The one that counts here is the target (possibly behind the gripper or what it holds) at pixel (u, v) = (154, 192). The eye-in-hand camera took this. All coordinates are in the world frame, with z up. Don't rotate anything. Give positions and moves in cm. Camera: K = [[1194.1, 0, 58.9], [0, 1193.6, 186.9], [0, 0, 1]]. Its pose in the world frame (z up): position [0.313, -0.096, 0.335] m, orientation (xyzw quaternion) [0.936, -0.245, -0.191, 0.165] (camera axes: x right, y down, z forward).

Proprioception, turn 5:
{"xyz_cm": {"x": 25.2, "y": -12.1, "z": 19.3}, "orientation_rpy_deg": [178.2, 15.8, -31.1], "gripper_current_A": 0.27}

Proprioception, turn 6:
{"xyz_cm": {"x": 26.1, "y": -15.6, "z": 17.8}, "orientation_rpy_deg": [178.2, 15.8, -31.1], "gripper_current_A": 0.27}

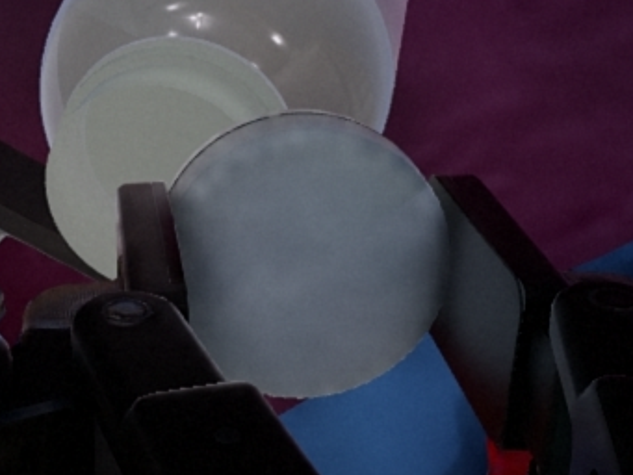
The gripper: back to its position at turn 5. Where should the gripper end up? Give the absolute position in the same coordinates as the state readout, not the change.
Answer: {"x": 25.2, "y": -12.1, "z": 19.3}

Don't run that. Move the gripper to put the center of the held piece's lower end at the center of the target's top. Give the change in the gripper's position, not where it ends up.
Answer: {"x": -1.8, "y": 1.3, "z": -0.9}

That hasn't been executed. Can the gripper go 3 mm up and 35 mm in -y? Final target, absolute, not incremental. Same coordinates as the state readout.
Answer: {"x": 26.1, "y": -19.1, "z": 18.1}
